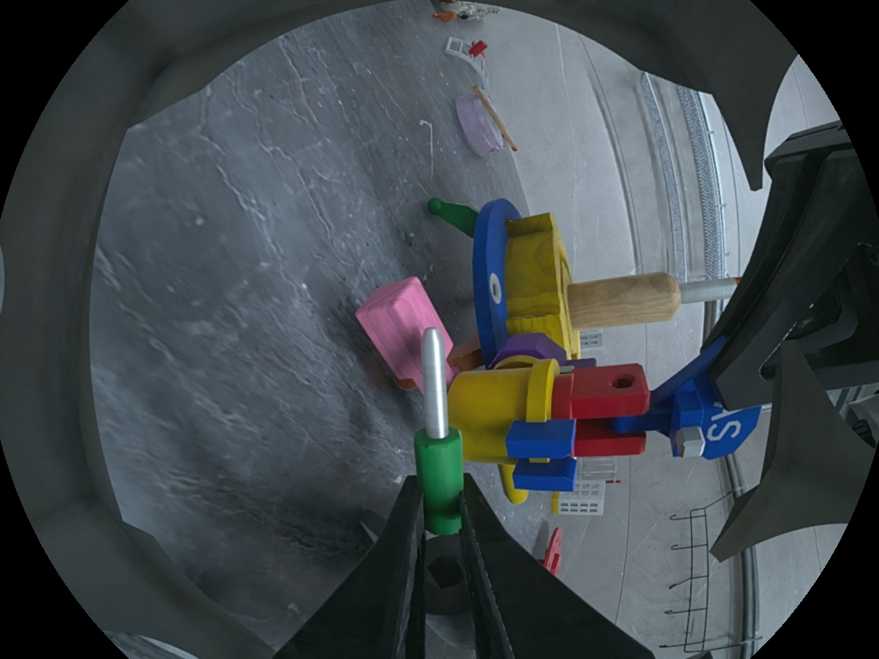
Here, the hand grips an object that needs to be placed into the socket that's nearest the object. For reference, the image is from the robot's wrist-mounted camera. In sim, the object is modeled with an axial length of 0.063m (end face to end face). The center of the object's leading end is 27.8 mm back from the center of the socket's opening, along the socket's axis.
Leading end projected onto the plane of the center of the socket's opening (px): (462, 564)
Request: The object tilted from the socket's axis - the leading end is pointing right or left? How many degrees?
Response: 14° left
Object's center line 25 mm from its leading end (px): (439, 460)
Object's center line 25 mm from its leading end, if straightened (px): (419, 469)
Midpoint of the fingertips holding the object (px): (439, 490)
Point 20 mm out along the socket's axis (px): (431, 543)
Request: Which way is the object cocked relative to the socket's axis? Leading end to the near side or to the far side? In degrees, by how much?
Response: 4° to the near side
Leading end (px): (442, 523)
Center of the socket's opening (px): (446, 570)
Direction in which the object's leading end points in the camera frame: [0.05, 0.99, 0.13]
